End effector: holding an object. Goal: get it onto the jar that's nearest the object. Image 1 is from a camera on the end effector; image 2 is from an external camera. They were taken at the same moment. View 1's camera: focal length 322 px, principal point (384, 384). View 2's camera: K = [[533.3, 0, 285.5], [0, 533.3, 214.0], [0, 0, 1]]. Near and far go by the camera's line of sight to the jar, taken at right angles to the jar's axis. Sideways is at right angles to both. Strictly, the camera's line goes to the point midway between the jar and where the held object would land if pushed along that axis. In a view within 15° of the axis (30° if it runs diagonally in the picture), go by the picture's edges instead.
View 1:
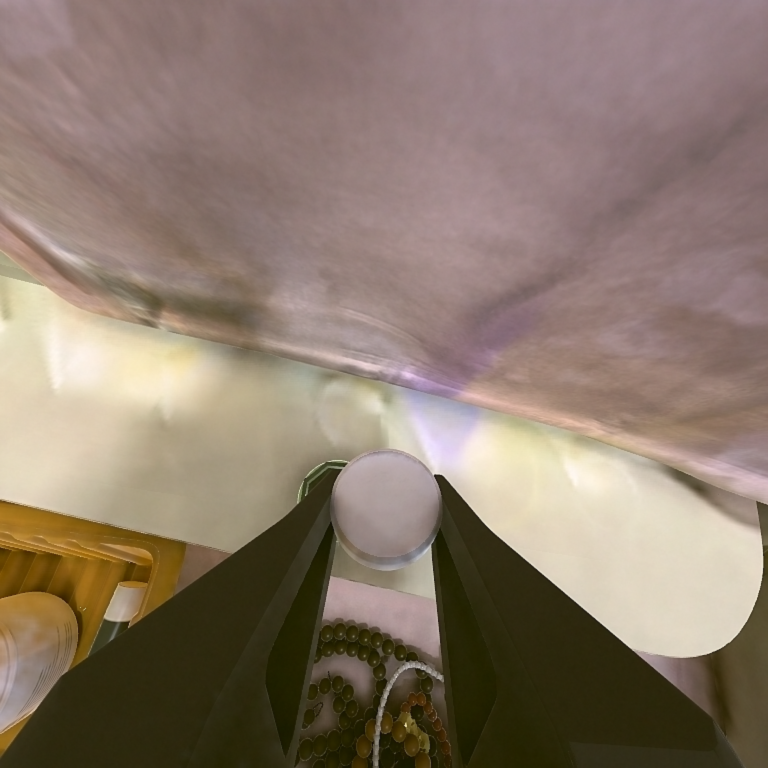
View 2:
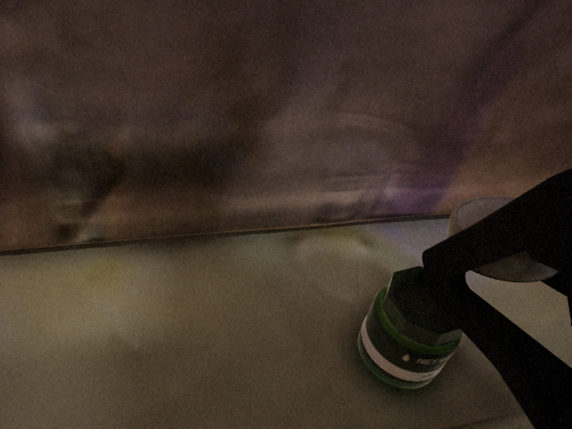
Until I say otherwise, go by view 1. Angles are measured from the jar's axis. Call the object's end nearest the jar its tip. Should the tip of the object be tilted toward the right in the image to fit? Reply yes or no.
no

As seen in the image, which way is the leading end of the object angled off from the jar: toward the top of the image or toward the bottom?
bottom

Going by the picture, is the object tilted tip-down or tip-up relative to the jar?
tip-down

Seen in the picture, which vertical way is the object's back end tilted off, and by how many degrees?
Up, 16°

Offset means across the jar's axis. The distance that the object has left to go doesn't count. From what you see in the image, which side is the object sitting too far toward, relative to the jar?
The right

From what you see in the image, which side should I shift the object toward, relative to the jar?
The left

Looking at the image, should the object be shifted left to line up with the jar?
Yes

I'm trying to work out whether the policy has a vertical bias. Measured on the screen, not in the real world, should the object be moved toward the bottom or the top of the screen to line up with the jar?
Top
